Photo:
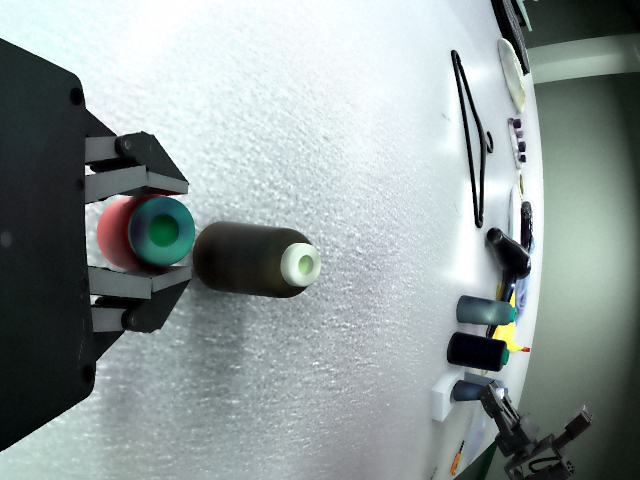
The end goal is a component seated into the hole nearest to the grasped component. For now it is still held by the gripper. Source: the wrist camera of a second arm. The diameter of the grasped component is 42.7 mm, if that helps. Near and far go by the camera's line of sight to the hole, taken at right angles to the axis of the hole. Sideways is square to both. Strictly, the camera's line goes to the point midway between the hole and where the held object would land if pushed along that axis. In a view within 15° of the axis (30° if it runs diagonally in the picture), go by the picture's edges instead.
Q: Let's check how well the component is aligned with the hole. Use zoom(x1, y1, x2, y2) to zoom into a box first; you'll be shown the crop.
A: zoom(420, 340, 520, 440)
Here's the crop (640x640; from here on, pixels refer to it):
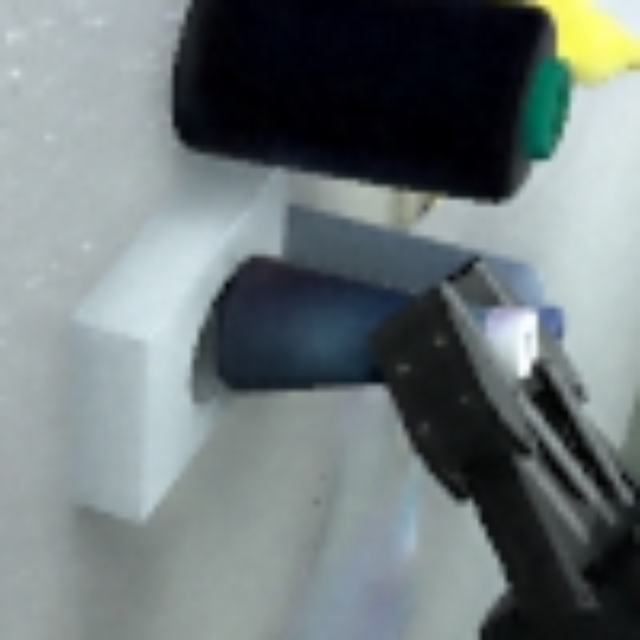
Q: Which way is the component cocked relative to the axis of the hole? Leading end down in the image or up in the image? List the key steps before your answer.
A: Leading end at (240, 323)
50 mm back along its center line: (396, 336)
If it were straight, that would be at (393, 361)
The difference has a component of 24.4 px up in the image
At about 3.48 px/mm, that's 24.4 / 3.48 = 7.0 mm
Its tail end leans asin(7.0 / 50) = 8° that way, so its leading end points down in the image
Answer: Down
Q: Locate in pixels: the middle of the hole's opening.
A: (221, 338)
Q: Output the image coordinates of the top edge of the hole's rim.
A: (244, 269)
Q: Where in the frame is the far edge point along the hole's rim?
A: (242, 343)
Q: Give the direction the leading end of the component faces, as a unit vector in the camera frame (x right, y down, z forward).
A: [-0.67, 0.15, 0.72]
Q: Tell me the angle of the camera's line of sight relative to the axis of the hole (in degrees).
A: 72°
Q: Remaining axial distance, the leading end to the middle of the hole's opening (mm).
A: 7.1 mm
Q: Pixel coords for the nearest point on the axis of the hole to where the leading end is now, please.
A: (242, 343)
